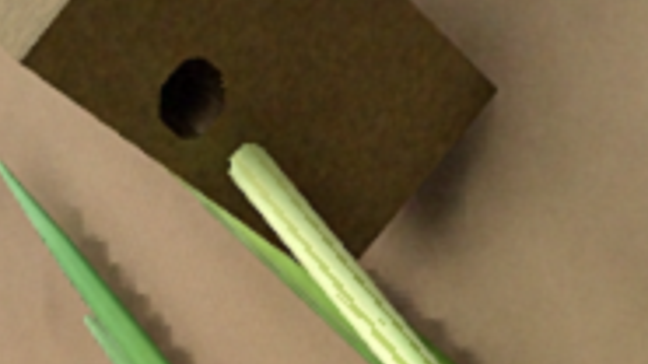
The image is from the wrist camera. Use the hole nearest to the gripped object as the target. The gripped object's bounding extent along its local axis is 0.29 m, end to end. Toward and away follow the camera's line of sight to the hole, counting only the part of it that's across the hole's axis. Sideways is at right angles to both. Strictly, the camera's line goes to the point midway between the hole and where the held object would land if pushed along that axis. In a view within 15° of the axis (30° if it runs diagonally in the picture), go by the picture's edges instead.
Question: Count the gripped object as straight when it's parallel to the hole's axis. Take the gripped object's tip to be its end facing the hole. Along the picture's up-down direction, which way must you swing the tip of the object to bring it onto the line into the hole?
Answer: Downward

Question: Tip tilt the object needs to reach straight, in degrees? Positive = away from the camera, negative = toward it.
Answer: -3°

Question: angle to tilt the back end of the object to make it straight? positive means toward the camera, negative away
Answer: -3°

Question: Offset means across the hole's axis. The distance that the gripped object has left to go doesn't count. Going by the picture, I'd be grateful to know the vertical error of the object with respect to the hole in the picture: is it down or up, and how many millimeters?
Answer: Down, 1.0 mm

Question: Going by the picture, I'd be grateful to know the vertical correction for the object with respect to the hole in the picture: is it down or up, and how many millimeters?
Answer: Up, 1.0 mm

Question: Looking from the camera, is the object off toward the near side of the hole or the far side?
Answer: Far side

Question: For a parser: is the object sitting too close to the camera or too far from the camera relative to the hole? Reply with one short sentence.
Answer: It is too far from the camera.

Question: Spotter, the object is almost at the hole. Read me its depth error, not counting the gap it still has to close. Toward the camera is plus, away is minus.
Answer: -9.1 mm
